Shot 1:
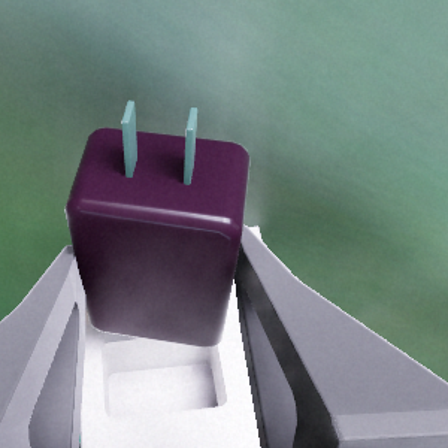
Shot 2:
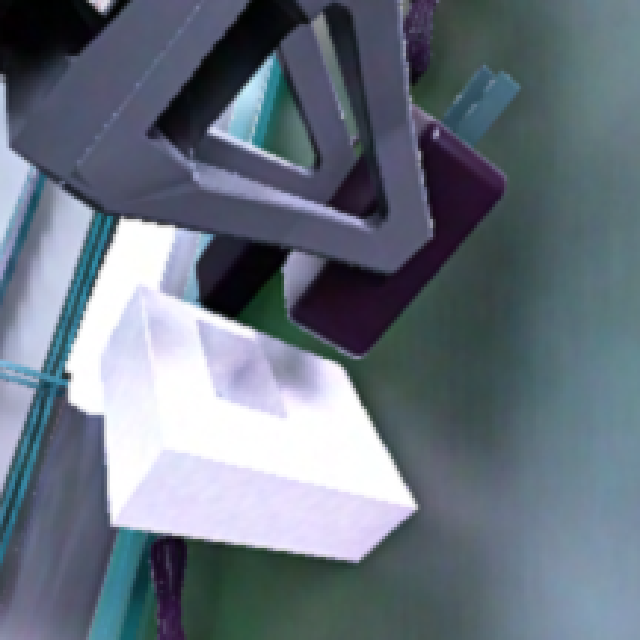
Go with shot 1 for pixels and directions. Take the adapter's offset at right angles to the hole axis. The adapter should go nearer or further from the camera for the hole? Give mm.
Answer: Nearer, 10.5 mm.
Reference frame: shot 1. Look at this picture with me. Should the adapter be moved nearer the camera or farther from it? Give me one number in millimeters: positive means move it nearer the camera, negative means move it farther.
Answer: +10.5 mm
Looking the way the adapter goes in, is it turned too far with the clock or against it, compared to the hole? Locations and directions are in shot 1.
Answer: With it
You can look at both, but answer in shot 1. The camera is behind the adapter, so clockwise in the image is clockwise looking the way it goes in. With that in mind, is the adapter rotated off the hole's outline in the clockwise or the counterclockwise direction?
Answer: It's rotated off in the clockwise direction.
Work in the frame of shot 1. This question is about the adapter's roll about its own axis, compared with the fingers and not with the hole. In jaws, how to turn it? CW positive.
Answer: -12°
